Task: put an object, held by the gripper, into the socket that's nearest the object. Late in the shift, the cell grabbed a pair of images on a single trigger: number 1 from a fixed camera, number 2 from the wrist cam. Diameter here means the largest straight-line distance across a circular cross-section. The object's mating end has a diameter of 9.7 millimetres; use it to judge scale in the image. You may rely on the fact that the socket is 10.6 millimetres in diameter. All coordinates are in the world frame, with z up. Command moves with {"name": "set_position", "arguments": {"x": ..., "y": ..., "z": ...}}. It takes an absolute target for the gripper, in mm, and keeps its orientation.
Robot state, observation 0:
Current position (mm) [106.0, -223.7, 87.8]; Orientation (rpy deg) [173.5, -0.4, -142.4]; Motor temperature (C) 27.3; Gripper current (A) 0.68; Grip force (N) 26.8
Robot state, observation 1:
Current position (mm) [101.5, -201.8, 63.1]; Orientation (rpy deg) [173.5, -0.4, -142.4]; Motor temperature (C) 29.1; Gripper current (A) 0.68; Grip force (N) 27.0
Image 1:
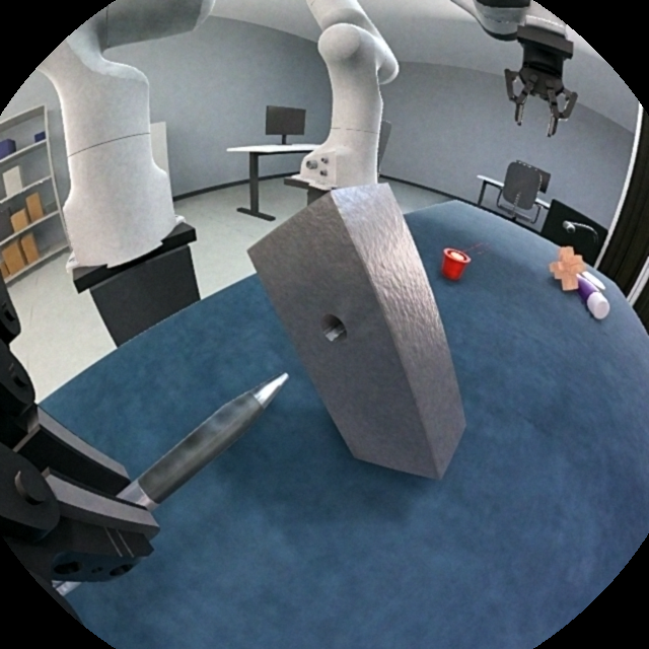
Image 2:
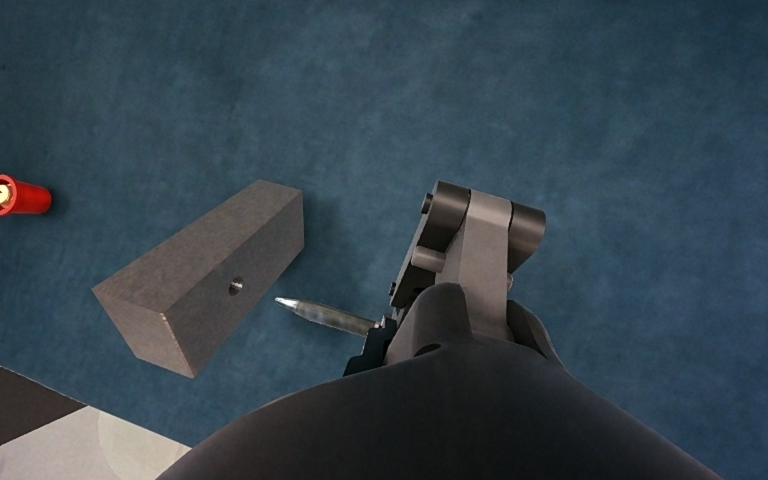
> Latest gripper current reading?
0.68 A
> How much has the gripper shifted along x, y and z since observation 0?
[-4.5, 21.9, -24.7]
